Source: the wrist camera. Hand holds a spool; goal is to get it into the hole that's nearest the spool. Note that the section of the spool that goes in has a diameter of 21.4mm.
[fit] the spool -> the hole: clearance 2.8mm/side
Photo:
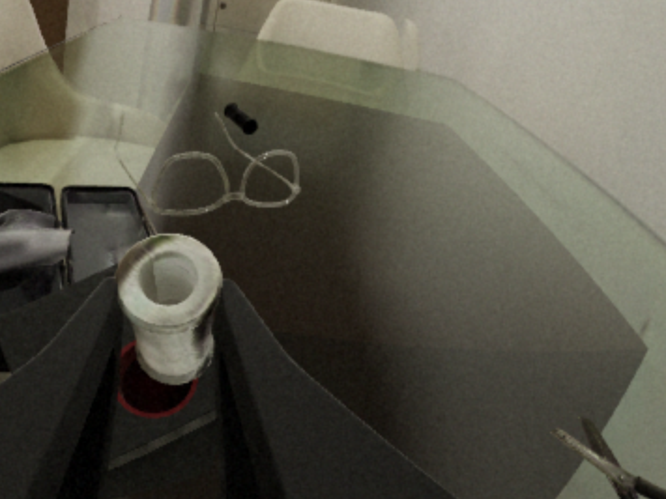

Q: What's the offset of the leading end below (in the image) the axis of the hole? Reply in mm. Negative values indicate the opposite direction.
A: +0.5

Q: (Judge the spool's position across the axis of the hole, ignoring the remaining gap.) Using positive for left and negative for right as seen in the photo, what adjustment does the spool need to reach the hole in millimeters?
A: +8.8 mm

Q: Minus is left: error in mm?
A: 8.8 mm

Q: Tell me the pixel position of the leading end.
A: (175, 348)

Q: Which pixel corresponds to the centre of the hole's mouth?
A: (153, 376)

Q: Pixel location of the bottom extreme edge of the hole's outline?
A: (153, 413)

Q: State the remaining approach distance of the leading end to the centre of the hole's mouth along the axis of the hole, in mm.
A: Can't tell exactly when looking along the axis: probably 31 to 51 mm. A look from the side would settle it.

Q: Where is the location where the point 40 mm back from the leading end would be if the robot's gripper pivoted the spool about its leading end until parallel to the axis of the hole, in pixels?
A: (168, 300)

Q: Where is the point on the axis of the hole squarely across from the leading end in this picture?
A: (143, 347)

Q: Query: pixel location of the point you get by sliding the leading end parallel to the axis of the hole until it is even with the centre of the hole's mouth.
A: (179, 377)
